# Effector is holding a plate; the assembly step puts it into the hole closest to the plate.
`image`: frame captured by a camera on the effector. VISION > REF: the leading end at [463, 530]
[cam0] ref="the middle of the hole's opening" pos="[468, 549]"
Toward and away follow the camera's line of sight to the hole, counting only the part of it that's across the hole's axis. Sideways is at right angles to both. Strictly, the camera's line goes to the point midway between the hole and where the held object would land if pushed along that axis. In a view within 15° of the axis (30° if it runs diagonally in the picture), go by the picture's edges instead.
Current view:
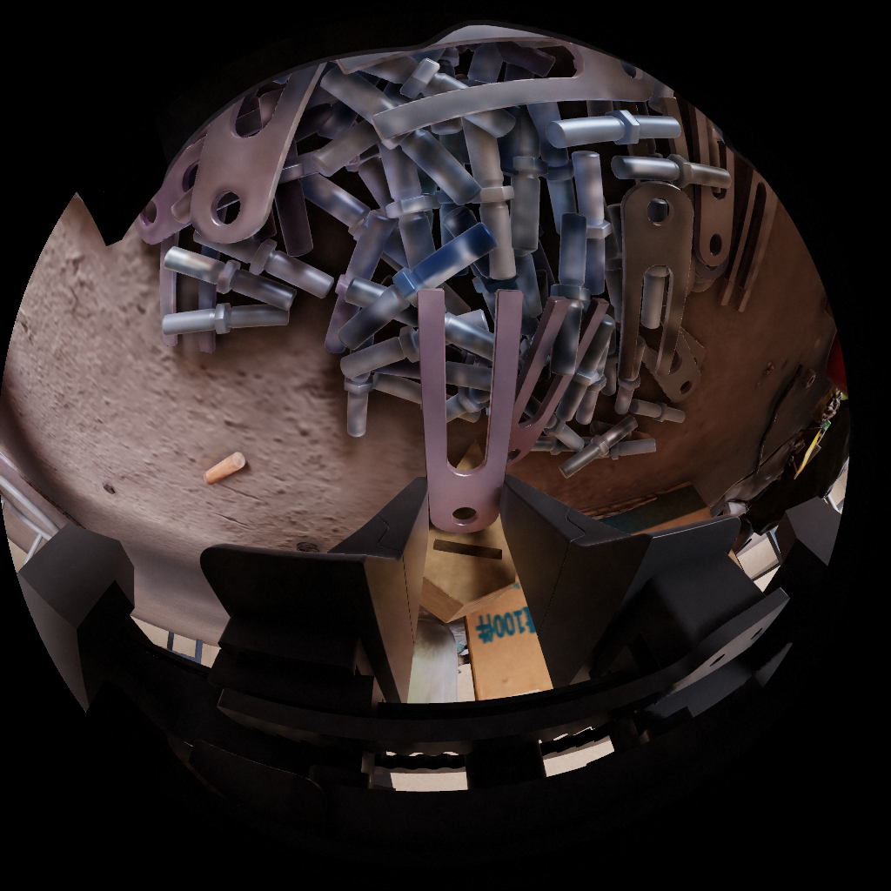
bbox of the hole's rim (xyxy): [432, 538, 502, 559]
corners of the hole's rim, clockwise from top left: [434, 538], [502, 549], [501, 559], [432, 549]
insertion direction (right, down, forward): [-0.17, 0.68, 0.72]
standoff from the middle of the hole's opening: 3.6 mm
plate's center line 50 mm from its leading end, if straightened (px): [503, 444]
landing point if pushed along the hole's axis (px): [461, 534]
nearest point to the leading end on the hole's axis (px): [470, 546]
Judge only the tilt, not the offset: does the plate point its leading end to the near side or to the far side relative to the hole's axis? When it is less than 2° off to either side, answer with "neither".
near side
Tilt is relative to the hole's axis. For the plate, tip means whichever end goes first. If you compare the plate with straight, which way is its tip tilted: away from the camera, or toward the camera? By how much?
Toward the camera, 7 degrees
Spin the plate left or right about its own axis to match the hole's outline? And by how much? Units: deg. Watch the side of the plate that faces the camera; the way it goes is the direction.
left, 7°
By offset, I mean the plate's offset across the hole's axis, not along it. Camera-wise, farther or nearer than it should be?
Farther
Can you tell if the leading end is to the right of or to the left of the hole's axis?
left
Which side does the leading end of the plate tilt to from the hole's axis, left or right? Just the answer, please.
right
